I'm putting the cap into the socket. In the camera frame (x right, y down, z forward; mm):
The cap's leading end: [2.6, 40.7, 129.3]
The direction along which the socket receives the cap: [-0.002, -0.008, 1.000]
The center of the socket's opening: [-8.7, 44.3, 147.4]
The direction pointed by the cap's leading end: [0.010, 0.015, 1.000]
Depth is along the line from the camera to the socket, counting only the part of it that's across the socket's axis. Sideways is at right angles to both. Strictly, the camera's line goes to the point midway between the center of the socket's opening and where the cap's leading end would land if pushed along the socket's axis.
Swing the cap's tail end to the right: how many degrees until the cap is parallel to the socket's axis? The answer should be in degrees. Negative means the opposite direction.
0.8

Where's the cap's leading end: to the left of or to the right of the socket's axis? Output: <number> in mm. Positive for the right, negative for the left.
11.0

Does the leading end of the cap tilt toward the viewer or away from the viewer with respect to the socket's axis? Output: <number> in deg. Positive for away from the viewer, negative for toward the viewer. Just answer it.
1.3

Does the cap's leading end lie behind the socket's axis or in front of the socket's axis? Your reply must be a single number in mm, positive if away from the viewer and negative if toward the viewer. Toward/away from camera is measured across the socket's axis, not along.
-4.5
